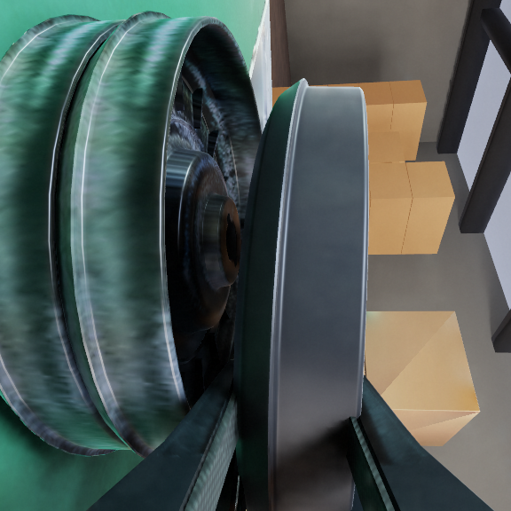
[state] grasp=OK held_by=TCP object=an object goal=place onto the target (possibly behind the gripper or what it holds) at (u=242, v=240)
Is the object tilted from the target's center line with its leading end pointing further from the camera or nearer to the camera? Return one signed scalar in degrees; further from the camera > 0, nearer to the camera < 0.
-0.3

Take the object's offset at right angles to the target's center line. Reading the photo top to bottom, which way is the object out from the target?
Toward the bottom
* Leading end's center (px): (274, 298)
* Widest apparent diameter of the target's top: 442 px
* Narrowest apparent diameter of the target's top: 110 px
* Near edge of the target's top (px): (160, 214)
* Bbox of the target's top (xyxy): [161, 16, 270, 458]
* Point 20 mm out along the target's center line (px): (299, 239)
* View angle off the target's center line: 77.6°
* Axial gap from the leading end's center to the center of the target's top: 11.2 mm
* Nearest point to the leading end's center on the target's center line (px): (274, 240)
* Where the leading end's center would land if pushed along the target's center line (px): (243, 298)
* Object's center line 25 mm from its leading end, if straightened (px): (347, 298)
